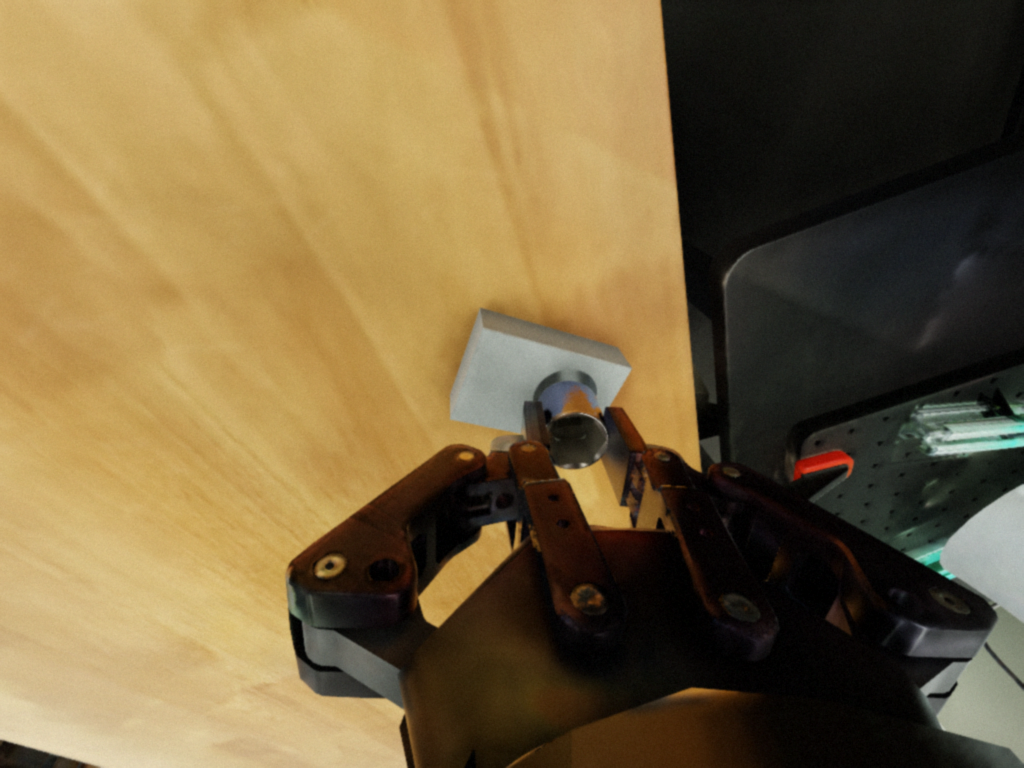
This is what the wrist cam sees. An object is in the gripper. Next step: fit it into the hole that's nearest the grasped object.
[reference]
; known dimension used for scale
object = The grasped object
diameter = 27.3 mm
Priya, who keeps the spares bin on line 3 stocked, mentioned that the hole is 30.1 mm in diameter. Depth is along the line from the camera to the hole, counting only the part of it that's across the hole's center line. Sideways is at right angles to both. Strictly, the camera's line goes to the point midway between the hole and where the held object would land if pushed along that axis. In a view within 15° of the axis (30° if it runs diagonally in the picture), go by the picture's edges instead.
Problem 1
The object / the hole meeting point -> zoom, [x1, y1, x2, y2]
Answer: [510, 330, 660, 480]
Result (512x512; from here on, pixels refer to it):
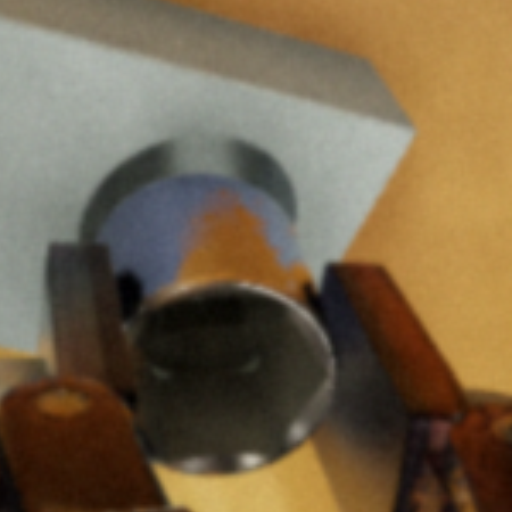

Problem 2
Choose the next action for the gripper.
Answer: Tilt the object's back end 5° to the right and 10° away from the viewer, pivoting on its leading end. Move the object 2 mm away from the viewer. Then guide it straight in.

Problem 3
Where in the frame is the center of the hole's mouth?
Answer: (188, 228)

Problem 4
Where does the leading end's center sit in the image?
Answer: (193, 259)

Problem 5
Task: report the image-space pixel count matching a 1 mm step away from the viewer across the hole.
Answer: 5.8

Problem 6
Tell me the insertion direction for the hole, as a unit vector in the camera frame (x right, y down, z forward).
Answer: [-0.13, -0.56, 0.82]

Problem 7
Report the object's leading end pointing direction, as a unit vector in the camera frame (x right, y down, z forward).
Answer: [0.01, -0.46, 0.89]

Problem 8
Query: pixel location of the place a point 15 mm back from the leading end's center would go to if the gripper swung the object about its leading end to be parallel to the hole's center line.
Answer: (222, 334)
